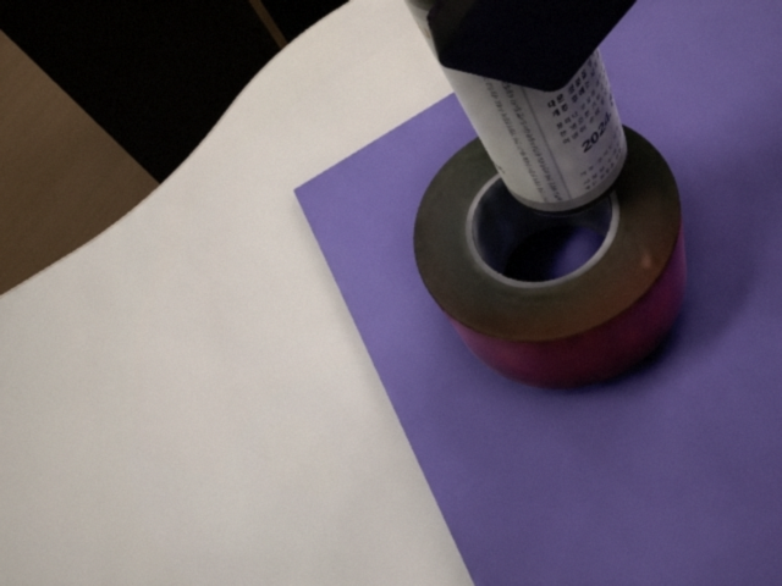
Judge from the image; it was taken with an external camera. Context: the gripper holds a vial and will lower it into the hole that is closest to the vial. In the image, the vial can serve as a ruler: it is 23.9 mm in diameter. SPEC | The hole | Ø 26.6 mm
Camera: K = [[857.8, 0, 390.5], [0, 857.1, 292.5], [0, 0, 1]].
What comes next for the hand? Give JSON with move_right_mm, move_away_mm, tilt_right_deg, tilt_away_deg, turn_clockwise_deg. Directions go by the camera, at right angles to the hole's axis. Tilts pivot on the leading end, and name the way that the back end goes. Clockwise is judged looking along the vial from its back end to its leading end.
{"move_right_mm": -8.1, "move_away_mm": -8.3, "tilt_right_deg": 3, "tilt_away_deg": 2, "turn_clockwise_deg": 0}
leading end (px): [566, 166]
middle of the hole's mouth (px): [540, 219]
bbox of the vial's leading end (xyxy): [508, 115, 628, 220]
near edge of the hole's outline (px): [559, 276]
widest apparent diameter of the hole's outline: 141 px
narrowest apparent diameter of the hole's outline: 115 px
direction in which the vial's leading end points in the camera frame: [0.39, 0.40, 0.83]
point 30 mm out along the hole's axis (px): [502, 125]
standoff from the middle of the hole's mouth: 1.8 mm
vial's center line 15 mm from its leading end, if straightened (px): [551, 119]
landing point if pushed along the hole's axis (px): [568, 171]
